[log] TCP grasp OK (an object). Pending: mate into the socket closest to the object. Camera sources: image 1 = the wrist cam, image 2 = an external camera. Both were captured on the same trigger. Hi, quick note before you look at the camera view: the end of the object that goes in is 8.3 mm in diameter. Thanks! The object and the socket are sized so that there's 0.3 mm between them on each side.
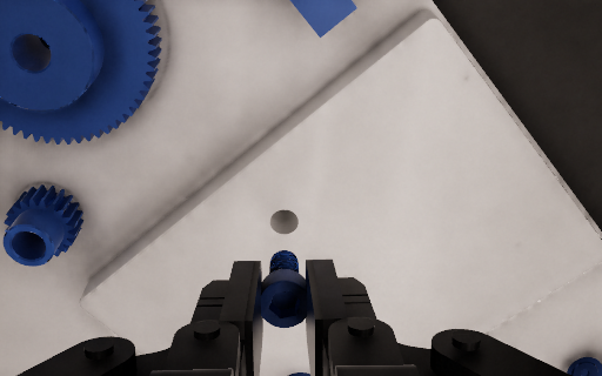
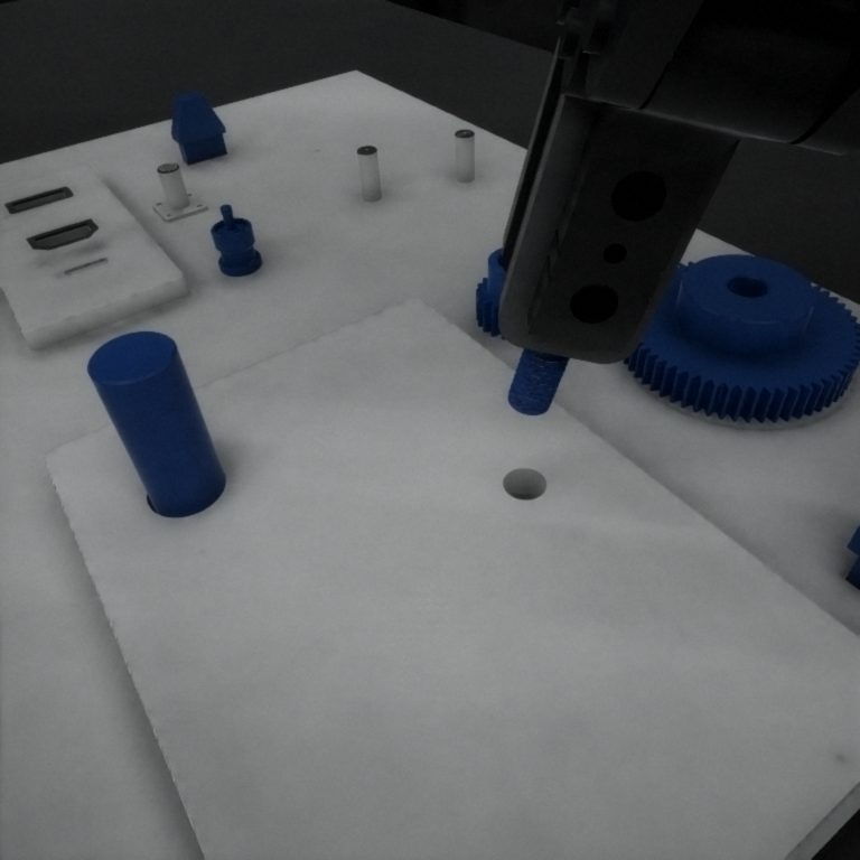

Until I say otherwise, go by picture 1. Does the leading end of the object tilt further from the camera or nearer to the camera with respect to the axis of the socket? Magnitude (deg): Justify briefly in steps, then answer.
Leading end at [284, 263]
20 mm back along its center line: [283, 291]
If it were straight, that would be at [284, 305]
The difference has a component of 13.4 px nearer to the camera
At about 3.09 px/mm, that's 13.4 / 3.09 = 4.3 mm
Its rear end leans asin(4.3 / 20) = 12° that way, so its leading end points further from the camera
=> Further, 12°
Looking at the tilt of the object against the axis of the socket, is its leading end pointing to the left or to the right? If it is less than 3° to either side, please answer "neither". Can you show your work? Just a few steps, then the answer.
Leading end at [284, 263]
20 mm back along its center line: [283, 291]
If it were straight, that would be at [284, 305]
The difference has a component of 0.6 px to the left
At about 3.83 px/mm, that's 0.6 / 3.83 = 0.2 mm
Its rear end leans asin(0.2 / 20) = 1° that way, so its leading end points to the right
=> neither
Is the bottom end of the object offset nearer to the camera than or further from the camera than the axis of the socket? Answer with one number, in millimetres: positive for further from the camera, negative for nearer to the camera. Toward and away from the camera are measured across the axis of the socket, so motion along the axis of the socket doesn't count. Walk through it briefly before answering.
Picture 1: leading end at [284, 263], socket at [284, 222]
Picture 2: leading end at [528, 401], socket at [524, 483]
Let g be the gap along the axis, d the offset away from picture 1's camera, and s the offset to the right in picture 1
s ≈ 0.0 mm
In picture 1 it looks 11.8 mm out along the axis: 0.51 g + 0.86 d = 11.8
In picture 2 it looks 15.6 mm out along the axis: 0.68 g - 0.02 d - 0.74 s = 15.6
Solving: g = 22.9 mm, d = 0.1 mm
=> 0.1
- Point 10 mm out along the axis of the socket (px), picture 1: [284, 238]
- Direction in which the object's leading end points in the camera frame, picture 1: [-0.02, -0.25, 0.97]
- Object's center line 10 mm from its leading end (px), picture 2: [542, 360]
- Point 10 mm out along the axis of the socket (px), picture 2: [526, 449]
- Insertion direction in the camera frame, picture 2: [0.05, 0.73, 0.69]
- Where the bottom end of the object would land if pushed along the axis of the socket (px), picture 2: [524, 483]
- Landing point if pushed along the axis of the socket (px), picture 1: [284, 222]
